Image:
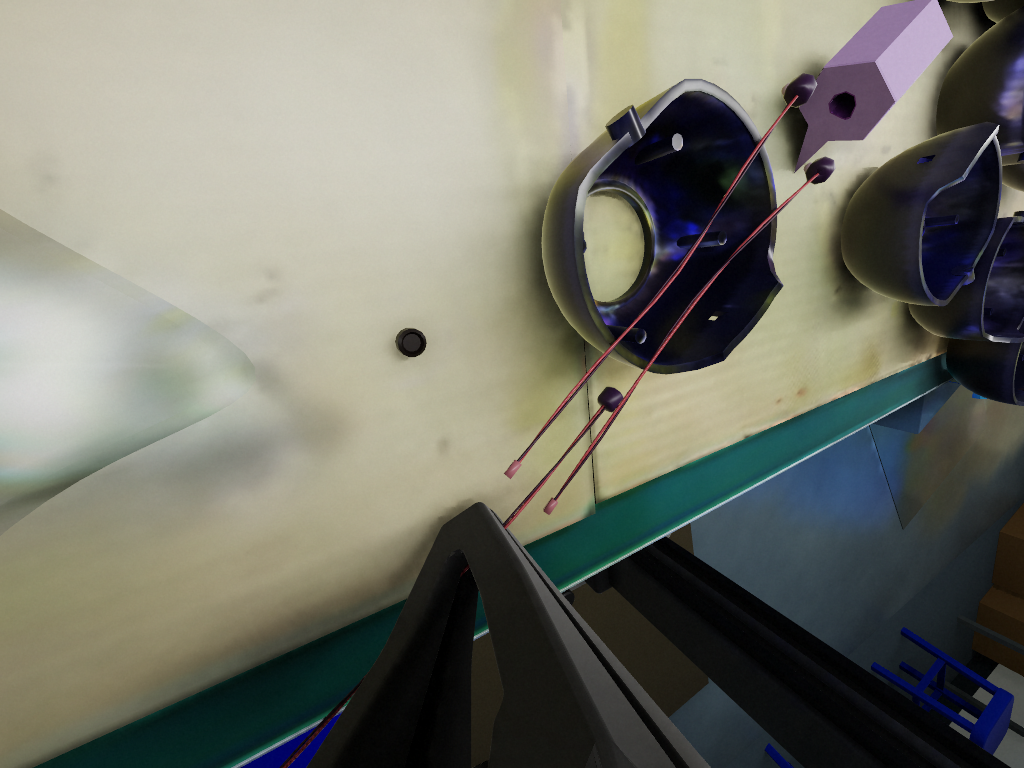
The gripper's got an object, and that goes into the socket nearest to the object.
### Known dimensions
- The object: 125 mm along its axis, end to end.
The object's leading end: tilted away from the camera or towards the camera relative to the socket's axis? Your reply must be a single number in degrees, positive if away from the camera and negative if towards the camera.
-1

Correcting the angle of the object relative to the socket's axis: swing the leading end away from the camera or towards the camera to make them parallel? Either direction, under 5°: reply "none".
none

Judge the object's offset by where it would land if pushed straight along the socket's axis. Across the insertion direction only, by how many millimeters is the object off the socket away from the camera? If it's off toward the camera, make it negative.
+4.3 mm

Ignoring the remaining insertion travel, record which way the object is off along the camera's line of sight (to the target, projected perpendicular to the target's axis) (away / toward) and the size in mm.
Away, 4.3 mm

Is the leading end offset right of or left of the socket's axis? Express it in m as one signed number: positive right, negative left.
0.0074

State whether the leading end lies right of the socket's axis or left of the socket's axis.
right

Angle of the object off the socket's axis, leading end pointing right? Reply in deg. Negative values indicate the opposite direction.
-1
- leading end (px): (616, 392)
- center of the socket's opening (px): (843, 105)
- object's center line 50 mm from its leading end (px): (491, 535)
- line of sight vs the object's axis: 71°
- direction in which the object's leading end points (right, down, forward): [0.67, -0.71, 0.18]
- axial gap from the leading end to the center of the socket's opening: 0.1225 m
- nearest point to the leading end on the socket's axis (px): (599, 370)
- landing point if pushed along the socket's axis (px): (852, 129)
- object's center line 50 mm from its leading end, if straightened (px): (490, 534)
